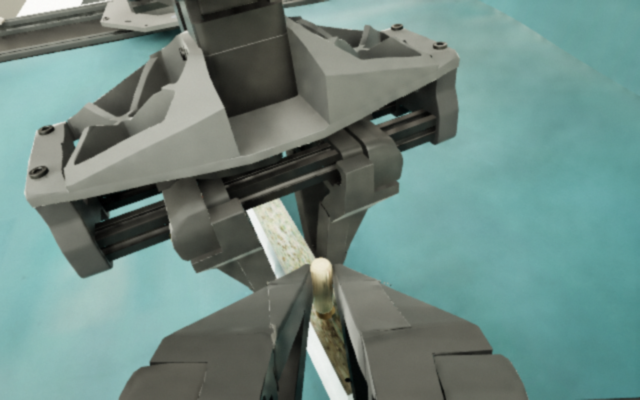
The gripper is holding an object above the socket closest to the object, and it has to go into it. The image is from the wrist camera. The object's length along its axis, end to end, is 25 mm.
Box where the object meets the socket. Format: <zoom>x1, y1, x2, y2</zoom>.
<zoom>270, 250, 370, 350</zoom>
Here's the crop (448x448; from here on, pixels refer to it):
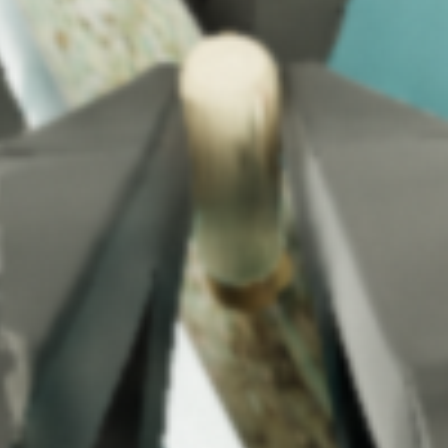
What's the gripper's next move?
Swing the object's back end 4.0° to the left and 4.3° toward the viewer, pivoting on its leading end. Shift the object 0.0007 m to the right and 0.0024 m away from the viewer. Then guide it straight in.
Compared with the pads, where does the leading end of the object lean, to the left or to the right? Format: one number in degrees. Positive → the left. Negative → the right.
0.0
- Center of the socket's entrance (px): [249, 271]
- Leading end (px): [240, 258]
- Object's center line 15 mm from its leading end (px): [232, 141]
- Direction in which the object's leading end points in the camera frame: [0.05, 0.80, 0.60]
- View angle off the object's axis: 39.3°
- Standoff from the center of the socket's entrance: 0.0057 m
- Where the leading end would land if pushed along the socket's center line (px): [246, 295]
